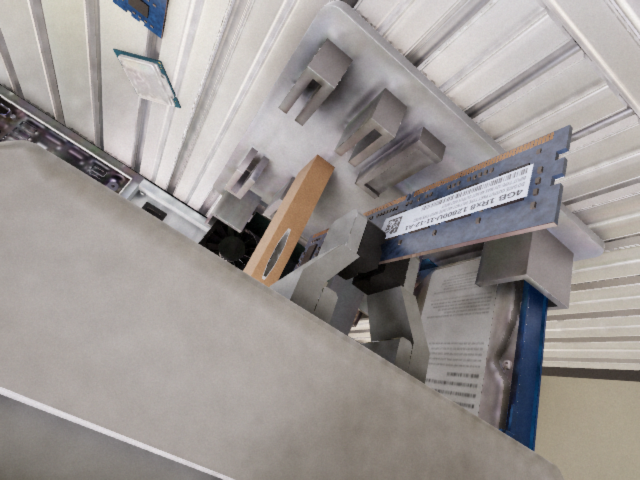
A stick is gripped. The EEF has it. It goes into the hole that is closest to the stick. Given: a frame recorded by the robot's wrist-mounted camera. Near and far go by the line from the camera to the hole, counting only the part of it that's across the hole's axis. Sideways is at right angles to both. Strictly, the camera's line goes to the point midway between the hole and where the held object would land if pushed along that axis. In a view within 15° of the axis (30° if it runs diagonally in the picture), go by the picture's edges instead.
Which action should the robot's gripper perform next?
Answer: Swing the stick's back end 4° up in the image, pivoting on its leading end. Shift the stick 9.1 mm up in the image and 3.1 mm towards the camera. Then push it straight in.

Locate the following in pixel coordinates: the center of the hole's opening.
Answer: (276, 253)

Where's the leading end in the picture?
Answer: (300, 259)

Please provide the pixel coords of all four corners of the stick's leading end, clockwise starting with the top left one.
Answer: (310, 235), (312, 237), (288, 284), (286, 282)

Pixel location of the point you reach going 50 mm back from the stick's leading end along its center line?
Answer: (353, 241)

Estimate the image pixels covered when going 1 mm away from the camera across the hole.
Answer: 1.6

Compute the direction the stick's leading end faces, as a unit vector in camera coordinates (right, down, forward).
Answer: [-0.50, 0.19, 0.85]

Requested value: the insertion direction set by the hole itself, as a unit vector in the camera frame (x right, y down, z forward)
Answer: [-0.48, 0.26, 0.84]

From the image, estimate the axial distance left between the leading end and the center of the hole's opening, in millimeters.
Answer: 15.0 mm

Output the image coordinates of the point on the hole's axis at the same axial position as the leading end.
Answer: (287, 246)

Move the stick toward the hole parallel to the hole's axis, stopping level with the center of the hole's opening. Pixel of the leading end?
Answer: (288, 264)
